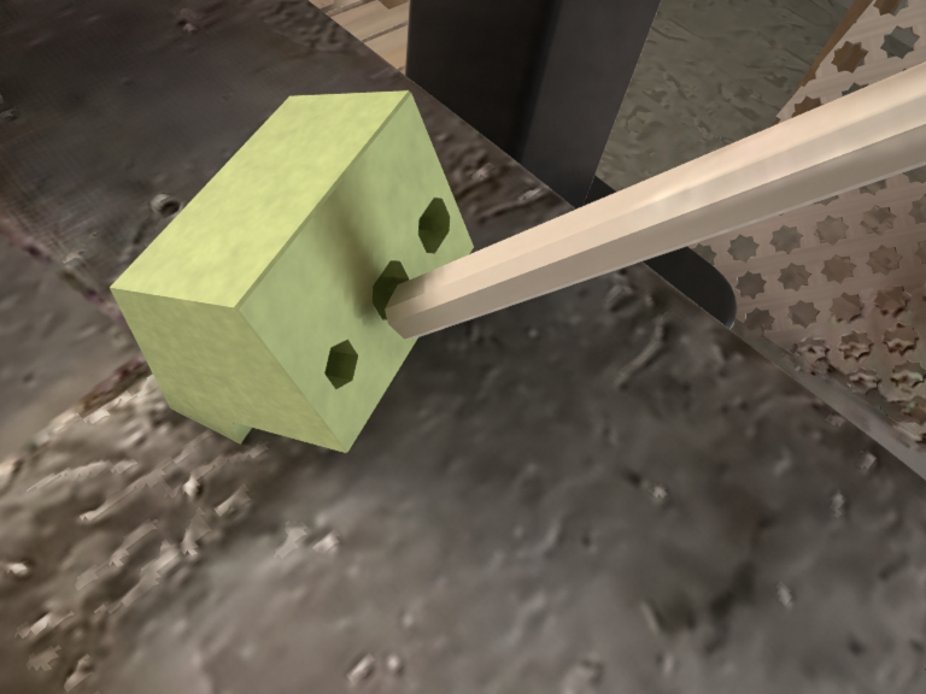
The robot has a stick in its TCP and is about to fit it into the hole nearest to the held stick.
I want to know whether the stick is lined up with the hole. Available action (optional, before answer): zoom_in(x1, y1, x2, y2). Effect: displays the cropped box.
zoom_in(290, 210, 530, 450)
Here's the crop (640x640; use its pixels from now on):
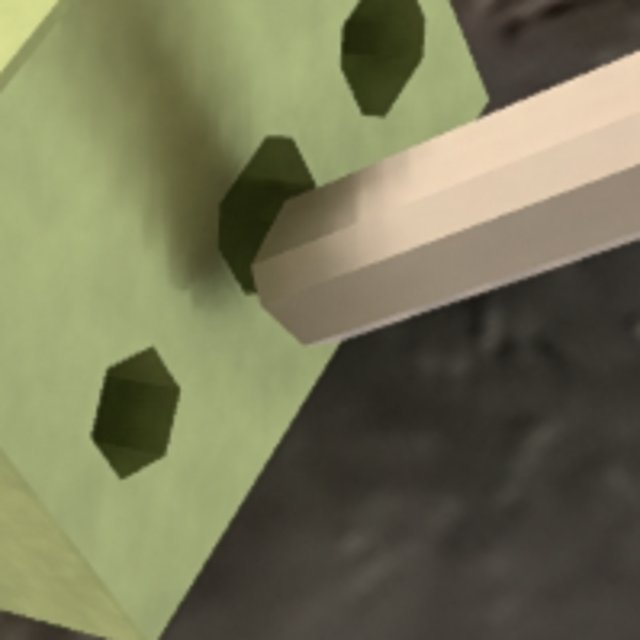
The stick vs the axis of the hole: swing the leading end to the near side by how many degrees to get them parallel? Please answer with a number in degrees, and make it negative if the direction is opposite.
14
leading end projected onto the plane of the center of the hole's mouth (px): (236, 261)
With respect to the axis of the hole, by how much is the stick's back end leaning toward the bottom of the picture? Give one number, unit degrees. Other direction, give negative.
-20
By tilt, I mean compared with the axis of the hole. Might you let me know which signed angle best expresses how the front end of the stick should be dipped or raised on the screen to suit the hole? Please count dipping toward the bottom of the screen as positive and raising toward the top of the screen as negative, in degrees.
-20°
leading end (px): (309, 272)
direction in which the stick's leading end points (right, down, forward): [-0.71, 0.22, 0.67]
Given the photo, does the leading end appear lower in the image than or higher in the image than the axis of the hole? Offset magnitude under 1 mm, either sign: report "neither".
lower
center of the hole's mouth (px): (268, 215)
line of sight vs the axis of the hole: 53 deg
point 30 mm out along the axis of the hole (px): (632, 260)
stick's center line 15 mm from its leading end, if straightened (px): (490, 297)
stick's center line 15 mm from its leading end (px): (458, 215)
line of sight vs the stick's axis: 44 deg
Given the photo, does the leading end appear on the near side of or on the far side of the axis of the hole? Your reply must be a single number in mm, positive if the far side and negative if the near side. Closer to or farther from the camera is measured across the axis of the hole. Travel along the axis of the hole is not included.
-3.2
